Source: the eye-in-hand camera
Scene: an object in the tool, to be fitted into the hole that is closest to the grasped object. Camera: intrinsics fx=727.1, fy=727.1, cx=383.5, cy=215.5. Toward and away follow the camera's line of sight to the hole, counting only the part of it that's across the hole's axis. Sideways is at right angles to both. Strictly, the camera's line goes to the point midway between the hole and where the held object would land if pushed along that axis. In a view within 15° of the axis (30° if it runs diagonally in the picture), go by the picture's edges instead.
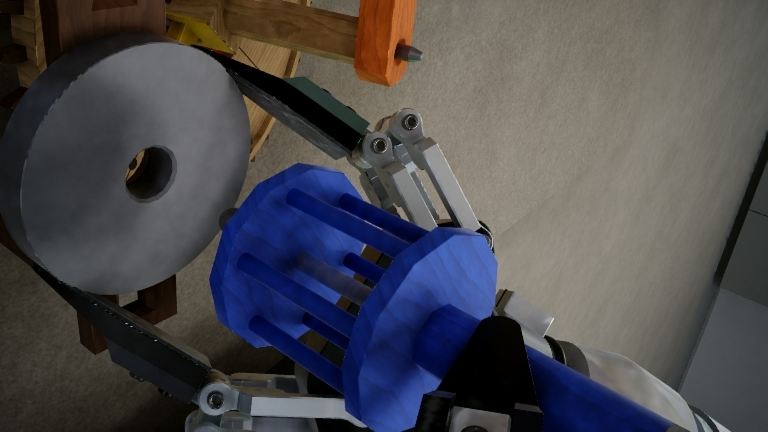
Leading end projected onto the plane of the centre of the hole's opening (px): (157, 178)
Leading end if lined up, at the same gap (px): (218, 212)
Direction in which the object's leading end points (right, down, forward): [-0.74, -0.35, 0.57]
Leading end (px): (224, 216)
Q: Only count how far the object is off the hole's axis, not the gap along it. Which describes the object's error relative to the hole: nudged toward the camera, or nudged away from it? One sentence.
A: It's nudged away from the camera.
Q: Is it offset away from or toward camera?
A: Away
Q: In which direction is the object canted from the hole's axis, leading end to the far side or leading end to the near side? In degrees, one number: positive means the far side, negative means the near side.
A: 4.2
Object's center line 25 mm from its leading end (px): (282, 250)
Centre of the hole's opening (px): (151, 174)
